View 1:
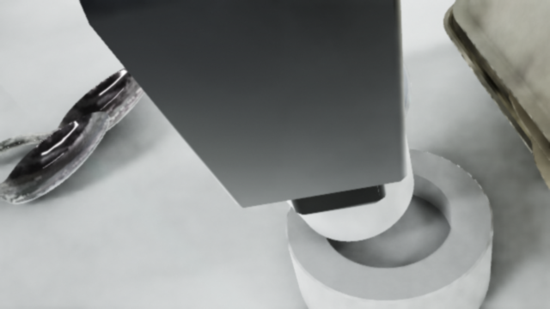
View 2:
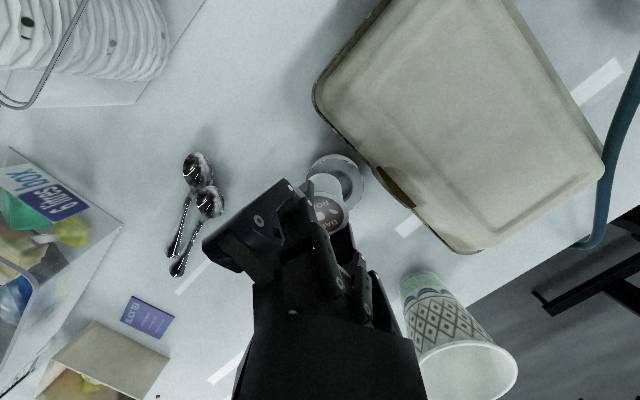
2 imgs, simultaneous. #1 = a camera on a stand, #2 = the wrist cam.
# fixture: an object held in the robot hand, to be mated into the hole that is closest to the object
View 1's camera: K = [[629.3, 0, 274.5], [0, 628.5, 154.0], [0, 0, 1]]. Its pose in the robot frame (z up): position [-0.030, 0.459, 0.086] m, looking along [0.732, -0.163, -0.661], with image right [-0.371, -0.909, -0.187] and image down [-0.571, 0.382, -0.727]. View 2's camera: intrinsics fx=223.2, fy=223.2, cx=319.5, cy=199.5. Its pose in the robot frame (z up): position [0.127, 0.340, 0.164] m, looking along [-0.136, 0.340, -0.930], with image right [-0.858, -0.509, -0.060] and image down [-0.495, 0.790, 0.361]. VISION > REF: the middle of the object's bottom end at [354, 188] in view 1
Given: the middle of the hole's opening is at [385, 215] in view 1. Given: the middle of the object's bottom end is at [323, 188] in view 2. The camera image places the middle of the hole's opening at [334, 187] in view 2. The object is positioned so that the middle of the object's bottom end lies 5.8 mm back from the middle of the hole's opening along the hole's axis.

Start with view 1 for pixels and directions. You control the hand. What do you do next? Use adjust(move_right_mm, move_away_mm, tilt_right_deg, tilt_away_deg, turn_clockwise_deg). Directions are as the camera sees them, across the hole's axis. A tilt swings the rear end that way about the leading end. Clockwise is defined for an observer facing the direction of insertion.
adjust(8.4, -7.3, 10, 11, 0)

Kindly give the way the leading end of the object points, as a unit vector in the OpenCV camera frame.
[0.35, 0.56, 0.75]

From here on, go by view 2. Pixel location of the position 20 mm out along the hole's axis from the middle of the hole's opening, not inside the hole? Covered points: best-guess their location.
[334, 194]

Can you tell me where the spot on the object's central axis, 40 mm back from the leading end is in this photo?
[320, 212]

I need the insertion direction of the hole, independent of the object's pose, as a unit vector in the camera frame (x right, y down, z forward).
[0.06, -0.36, 0.93]

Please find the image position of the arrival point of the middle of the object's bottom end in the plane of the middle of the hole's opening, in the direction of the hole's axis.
[323, 186]

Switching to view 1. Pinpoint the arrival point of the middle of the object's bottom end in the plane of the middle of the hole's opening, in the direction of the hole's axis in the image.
[356, 201]
